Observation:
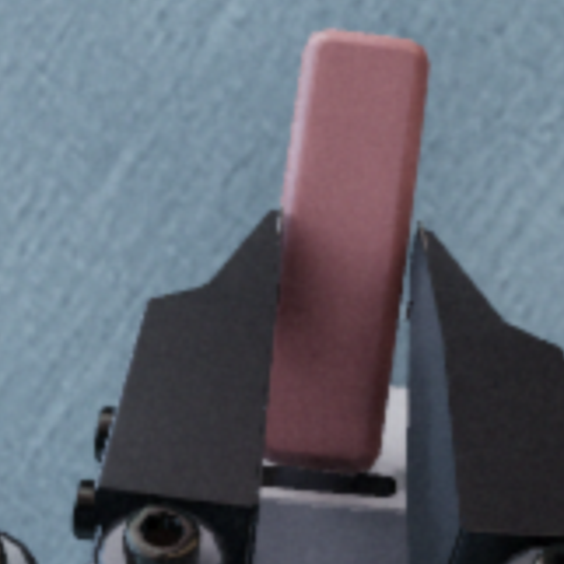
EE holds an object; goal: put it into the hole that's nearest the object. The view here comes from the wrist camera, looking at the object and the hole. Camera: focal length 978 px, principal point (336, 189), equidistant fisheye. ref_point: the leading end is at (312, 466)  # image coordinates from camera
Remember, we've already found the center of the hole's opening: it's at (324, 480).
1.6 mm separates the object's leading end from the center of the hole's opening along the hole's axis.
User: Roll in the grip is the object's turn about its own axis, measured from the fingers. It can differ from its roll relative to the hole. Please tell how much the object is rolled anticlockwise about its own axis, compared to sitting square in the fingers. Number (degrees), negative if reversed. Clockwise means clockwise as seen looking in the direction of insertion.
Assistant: -5
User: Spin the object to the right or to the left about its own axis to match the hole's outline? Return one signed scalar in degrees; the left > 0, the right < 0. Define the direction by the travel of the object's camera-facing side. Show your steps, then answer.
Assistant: Across its leading end, its midline runs from (253, 458) to (371, 474)
Matched to the hole, that would run from (253, 457) to (371, 474)
So it's rolled about 2° to the right
Answer: 2
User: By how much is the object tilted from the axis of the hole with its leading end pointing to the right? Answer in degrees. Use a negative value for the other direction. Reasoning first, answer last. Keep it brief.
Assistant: Leading end at (312, 466)
50 mm back along its center line: (362, 93)
If it were straight, that would be at (340, 82)
The difference has a component of 23.1 px to the right
At about 7.6 px/mm, that's 23.1 / 7.6 = 3.0 mm
Its back end leans asin(3.0 / 50) = 3° that way, so its leading end points to the left
Answer: -3
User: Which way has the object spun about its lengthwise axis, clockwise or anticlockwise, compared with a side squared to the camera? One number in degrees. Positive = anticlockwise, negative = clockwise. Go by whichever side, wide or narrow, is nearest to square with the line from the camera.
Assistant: -1
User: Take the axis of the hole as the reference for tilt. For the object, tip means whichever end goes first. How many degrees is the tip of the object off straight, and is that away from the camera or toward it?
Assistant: 7°, toward the camera
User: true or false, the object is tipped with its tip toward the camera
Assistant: true
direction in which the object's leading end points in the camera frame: [-0.13, 0.98, -0.14]
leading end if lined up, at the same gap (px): (325, 469)
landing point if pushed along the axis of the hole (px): (311, 478)
